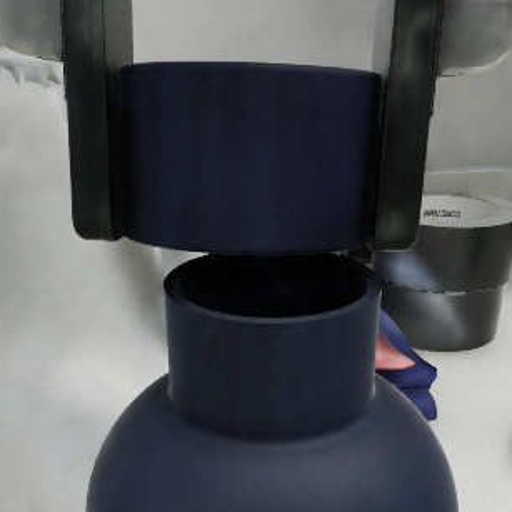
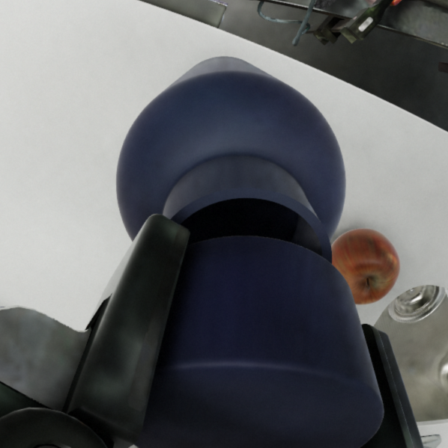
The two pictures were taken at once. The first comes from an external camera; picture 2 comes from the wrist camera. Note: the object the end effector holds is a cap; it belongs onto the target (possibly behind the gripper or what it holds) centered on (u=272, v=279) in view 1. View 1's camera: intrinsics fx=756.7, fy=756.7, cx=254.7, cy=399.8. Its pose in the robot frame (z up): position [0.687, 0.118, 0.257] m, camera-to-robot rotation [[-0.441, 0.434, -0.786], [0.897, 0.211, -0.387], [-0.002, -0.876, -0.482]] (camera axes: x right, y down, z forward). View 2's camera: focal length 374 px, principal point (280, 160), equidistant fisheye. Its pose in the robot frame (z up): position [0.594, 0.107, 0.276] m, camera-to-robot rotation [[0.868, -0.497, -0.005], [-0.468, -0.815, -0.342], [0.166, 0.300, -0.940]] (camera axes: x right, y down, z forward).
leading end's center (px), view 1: (247, 236)
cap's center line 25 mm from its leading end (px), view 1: (251, 79)
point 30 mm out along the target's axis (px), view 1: (274, 88)
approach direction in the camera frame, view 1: [0.00, 0.88, 0.48]
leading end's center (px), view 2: (246, 318)
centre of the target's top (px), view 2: (243, 272)
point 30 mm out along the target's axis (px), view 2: (263, 391)
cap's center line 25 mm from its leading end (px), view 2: (244, 431)
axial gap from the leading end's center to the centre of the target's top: 5.5 mm
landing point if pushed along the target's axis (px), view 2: (244, 302)
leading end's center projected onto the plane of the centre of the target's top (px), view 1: (247, 267)
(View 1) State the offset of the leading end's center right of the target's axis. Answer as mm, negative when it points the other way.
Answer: -4.3
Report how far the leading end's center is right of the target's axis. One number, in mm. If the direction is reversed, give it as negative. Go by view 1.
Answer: -4.3
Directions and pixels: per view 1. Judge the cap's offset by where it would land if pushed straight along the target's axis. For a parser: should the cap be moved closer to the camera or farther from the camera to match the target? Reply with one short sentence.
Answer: It should be moved closer to the camera.
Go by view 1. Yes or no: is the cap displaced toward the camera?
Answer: No
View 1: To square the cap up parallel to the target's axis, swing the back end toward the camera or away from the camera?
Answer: toward
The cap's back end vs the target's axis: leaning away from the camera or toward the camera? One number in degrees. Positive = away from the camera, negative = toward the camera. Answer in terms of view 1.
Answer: +9
